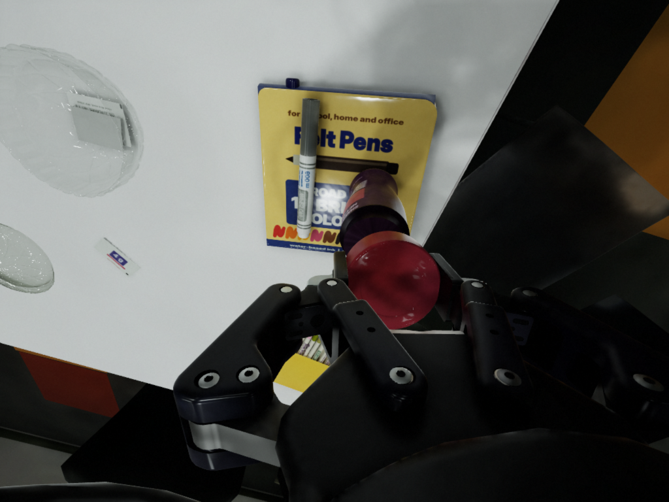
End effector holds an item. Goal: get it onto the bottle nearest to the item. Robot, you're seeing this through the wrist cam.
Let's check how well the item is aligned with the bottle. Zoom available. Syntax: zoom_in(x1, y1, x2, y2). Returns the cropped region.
zoom_in(330, 190, 480, 340)
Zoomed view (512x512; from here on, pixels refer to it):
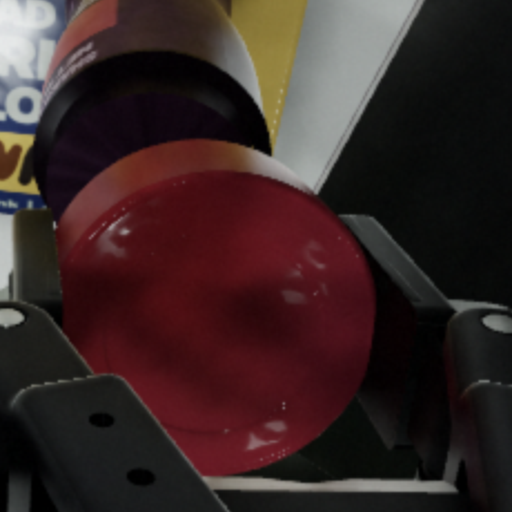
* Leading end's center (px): [190, 283]
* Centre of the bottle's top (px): [150, 189]
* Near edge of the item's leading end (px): [180, 139]
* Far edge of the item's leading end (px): [200, 416]
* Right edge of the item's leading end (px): [339, 272]
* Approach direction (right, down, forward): [0.11, -0.52, 0.85]
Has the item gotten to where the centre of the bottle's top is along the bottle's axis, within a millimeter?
No
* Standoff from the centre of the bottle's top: 34.9 mm
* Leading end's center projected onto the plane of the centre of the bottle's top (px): [182, 180]
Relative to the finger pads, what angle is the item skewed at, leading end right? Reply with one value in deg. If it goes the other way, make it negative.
+1
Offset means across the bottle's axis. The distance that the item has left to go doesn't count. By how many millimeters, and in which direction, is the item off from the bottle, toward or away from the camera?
1.7 mm toward the camera
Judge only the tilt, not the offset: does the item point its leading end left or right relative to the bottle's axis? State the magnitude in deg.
Left, 7°
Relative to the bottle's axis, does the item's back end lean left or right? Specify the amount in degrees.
Right, 7°
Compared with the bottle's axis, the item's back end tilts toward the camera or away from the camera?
Toward
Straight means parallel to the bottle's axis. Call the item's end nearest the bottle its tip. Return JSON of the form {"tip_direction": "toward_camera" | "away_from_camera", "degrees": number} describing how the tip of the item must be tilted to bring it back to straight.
{"tip_direction": "toward_camera", "degrees": 14}
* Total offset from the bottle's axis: 6.7 mm
